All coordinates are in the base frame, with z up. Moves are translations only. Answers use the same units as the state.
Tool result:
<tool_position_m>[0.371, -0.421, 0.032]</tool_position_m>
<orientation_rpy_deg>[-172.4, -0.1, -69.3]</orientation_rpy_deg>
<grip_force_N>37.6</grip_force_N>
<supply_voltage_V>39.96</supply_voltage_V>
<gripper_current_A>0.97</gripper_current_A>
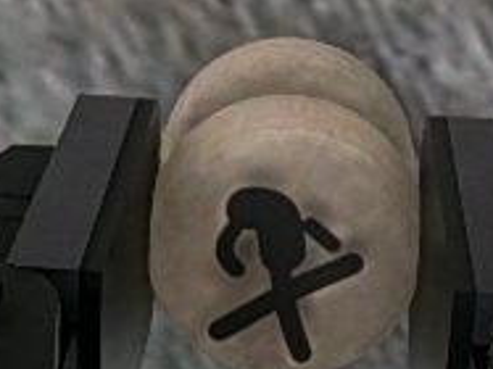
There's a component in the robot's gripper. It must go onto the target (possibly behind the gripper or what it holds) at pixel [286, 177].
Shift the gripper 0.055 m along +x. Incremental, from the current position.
[0.055, 0.000, 0.000]
